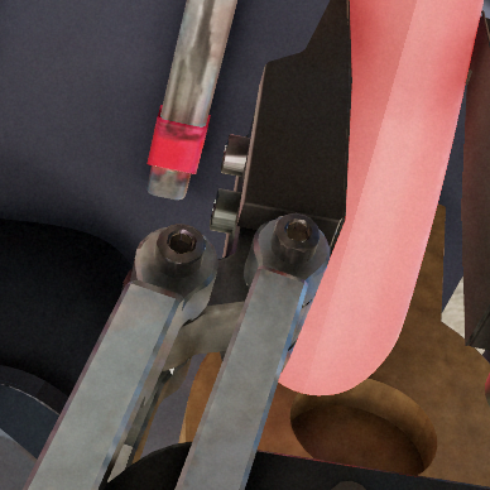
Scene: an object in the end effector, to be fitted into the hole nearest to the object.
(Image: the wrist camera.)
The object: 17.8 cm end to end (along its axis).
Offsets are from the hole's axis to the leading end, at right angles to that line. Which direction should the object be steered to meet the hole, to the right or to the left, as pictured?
It should be steered to the right.
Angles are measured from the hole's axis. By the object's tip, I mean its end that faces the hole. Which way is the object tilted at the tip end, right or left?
Right
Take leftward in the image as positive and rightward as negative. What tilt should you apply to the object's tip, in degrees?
2°
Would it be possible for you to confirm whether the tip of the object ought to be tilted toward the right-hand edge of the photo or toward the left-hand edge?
It ought to be tilted toward the left-hand edge.
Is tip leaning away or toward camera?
toward
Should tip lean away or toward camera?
away
